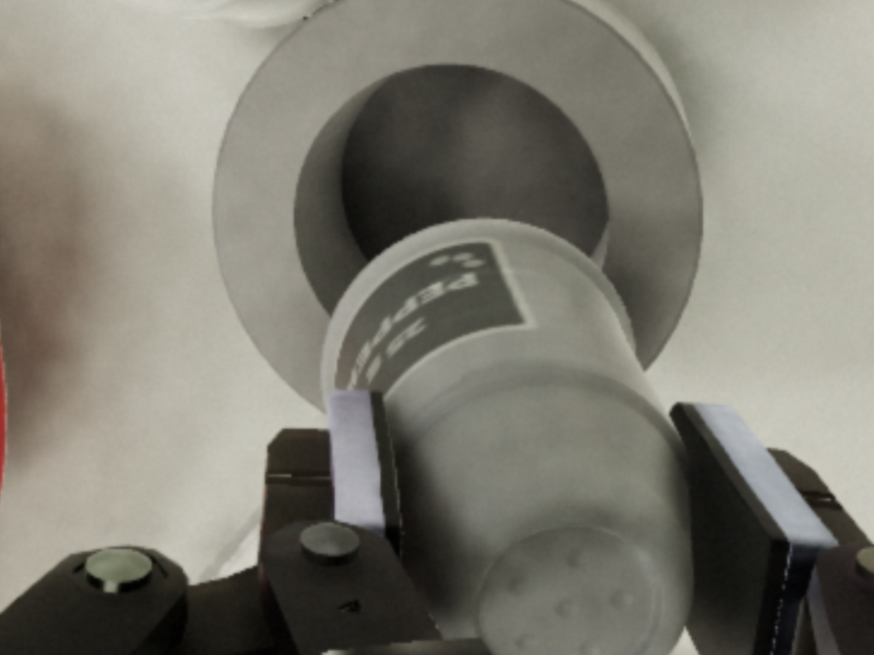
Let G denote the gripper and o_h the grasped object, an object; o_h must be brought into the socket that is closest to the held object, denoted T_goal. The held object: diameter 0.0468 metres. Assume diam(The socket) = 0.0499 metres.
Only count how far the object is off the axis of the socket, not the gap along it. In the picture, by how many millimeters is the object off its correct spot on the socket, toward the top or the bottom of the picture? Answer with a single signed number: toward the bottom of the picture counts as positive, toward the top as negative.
+19 mm

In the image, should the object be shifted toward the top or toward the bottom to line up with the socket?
Toward the top

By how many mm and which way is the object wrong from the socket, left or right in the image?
7 mm right

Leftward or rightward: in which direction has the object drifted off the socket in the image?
Rightward

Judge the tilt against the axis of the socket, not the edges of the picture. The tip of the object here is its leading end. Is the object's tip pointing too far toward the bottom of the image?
No

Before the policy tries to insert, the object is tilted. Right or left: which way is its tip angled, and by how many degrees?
Left, 14 degrees

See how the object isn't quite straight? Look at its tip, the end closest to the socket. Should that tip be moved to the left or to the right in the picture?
Right
